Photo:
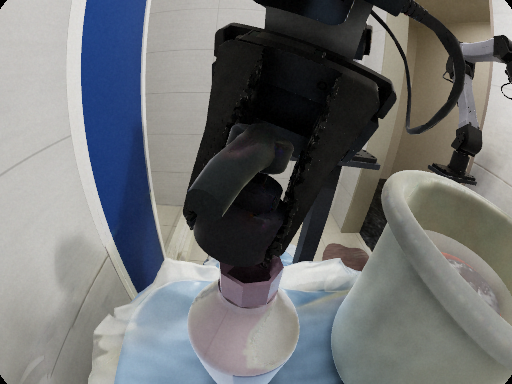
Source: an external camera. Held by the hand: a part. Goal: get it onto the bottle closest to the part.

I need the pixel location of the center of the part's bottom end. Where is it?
x=233, y=236
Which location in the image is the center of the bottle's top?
x=250, y=261
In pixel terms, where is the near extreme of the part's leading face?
x=229, y=265
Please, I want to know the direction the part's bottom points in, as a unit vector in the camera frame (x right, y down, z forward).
[-0.32, 0.85, 0.42]
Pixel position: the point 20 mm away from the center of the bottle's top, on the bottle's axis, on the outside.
x=255, y=218
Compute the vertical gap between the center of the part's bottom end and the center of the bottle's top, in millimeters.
6.7 mm
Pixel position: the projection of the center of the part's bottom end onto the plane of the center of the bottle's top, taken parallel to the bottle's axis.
x=232, y=249
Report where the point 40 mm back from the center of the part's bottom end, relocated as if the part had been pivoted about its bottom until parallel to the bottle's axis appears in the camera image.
x=238, y=130
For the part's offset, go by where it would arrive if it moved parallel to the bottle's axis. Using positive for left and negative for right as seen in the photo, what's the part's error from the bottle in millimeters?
+7.3 mm
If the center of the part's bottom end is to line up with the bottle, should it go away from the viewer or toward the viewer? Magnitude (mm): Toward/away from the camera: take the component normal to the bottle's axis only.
Toward, 5.9 mm
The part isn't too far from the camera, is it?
Yes, it is.
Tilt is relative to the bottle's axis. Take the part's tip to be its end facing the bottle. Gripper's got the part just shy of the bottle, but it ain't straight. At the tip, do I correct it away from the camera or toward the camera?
Away
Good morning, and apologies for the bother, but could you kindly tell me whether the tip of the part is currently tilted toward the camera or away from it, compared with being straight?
Toward
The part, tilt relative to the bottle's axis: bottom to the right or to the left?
Left
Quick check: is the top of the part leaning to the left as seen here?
No.
